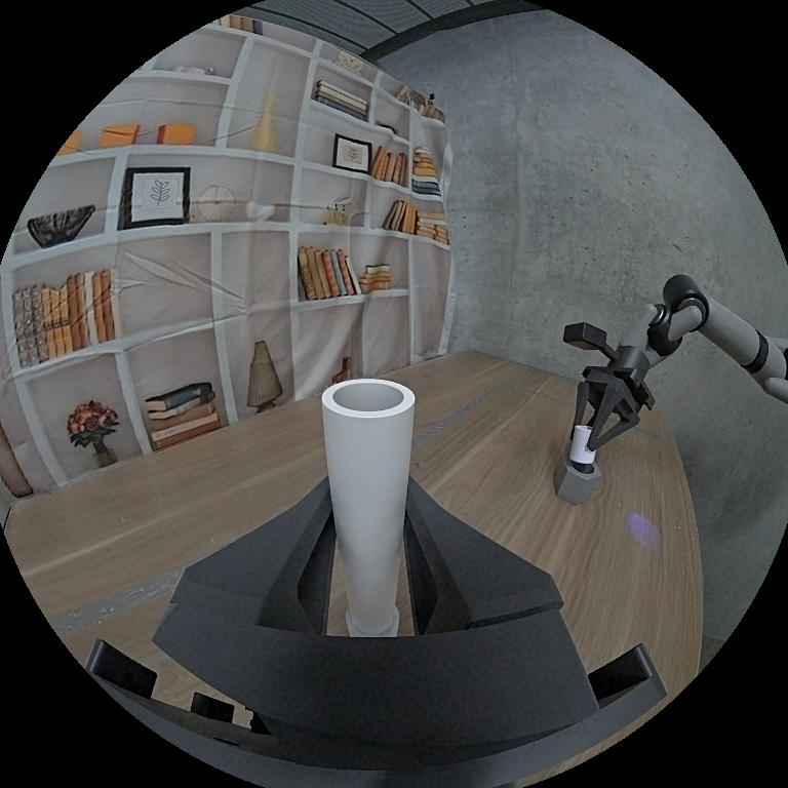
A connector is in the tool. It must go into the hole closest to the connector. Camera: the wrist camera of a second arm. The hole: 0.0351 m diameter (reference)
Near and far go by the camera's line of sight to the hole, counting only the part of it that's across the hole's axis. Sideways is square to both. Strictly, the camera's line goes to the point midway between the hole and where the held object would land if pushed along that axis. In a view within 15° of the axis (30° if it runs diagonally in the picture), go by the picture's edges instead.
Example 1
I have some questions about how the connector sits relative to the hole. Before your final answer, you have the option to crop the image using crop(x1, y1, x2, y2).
crop(510, 400, 620, 510)
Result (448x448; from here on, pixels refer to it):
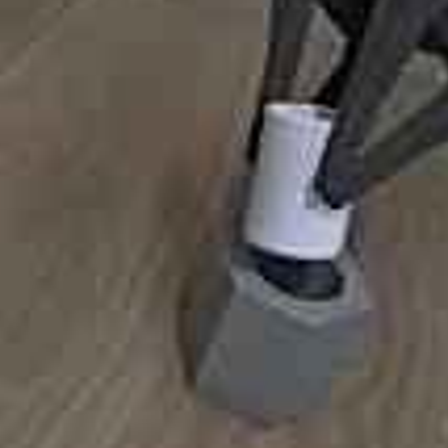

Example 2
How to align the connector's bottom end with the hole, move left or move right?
Right

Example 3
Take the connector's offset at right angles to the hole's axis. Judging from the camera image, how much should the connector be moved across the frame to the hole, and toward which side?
4.9 mm toward the right

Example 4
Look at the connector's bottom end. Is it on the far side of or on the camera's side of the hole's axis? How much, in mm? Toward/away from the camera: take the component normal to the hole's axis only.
Can't tell exactly from this view: somewhere between 11.0 mm to the camera's side and 1.0 mm to the far side. I'd look again from closer, or from another side.

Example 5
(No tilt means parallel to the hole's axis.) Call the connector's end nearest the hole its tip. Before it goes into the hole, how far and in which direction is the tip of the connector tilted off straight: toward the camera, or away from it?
14° toward the camera

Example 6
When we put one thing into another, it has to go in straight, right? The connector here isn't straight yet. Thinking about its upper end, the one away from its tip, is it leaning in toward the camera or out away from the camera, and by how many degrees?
Out away from the camera, 14 degrees.

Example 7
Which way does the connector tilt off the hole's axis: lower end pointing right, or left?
Right
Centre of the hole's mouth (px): [297, 268]
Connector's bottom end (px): [291, 244]
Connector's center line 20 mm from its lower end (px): [303, 183]
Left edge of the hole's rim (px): [250, 248]
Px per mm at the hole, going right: 2.9
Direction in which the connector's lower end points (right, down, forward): [-0.07, 0.99, 0.10]
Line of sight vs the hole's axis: 61°
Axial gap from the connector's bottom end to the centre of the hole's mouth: 10.9 mm
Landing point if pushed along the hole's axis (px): [280, 272]
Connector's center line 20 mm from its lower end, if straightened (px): [313, 191]
